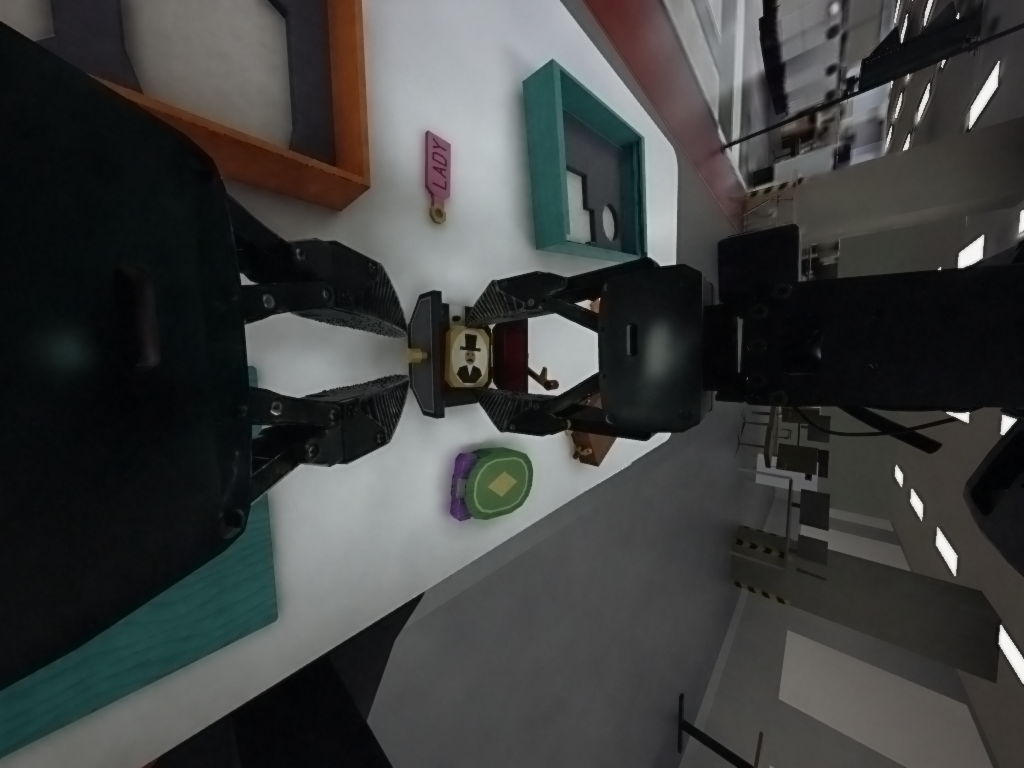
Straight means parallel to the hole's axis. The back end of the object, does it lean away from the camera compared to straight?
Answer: No
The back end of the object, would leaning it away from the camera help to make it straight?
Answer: Yes
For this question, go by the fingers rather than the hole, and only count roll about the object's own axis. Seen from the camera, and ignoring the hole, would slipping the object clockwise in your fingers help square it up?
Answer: No
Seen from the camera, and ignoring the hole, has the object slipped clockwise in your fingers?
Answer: Yes
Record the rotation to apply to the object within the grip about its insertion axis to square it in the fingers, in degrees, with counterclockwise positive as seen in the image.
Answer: +6°
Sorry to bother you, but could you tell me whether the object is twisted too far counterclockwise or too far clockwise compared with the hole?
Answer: Clockwise
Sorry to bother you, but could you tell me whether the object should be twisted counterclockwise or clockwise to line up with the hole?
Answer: Counterclockwise
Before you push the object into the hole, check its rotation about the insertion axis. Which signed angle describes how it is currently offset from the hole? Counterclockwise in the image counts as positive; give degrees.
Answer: -5°
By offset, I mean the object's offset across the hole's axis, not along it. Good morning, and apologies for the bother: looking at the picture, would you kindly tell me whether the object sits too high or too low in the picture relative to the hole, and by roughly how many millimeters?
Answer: Too high, by 2.4 mm
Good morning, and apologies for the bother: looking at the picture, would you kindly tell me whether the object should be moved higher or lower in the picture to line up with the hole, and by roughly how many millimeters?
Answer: Lower, by 2.4 mm
